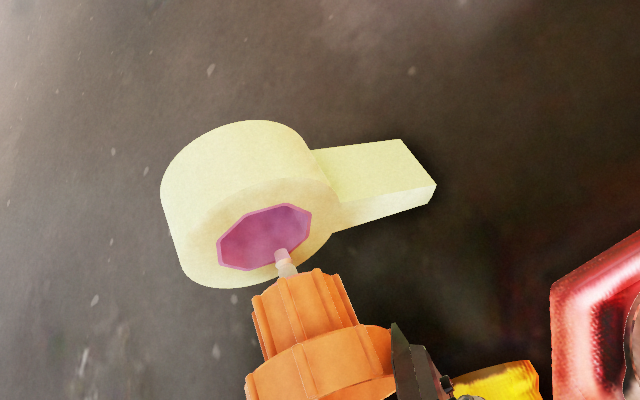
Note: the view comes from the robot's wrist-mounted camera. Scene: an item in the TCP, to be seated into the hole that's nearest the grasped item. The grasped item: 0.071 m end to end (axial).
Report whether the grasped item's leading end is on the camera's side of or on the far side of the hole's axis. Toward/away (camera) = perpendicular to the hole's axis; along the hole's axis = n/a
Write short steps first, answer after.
Leading end at (280, 252), hole at (265, 239)
Gap along the axis ≈ 4.8 mm
Pushed straight in, it lands at (276, 244)
Its miss has a component of 9.2 px away from the camera
Scale that way ≈ 1.17 px/mm
Offset = 9.2 / 1.17 = 7.9 mm
Answer: Far side

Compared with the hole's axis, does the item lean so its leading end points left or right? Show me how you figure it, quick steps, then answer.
Leading end at (280, 252)
50 mm back along its center line: (316, 355)
If it were straight, that would be at (326, 349)
The difference has a component of 11.2 px left
At about 2.53 px/mm, that's 11.2 / 2.53 = 4.4 mm
Its rear end leans asin(4.4 / 50) = 5° that way, so its leading end points right
Answer: Right

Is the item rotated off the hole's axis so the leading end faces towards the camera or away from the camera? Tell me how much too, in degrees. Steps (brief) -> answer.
Leading end at (280, 252)
50 mm back along its center line: (316, 355)
If it were straight, that would be at (326, 349)
The difference has a component of 1.4 px away from the camera
At about 0.8 px/mm, that's 1.4 / 0.8 = 1.7 mm
Its rear end leans asin(1.7 / 50) = 2° that way, so its leading end points towards the camera
Answer: Towards, 2°

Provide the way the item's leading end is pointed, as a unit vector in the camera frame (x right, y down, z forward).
[-0.34, -0.77, 0.54]
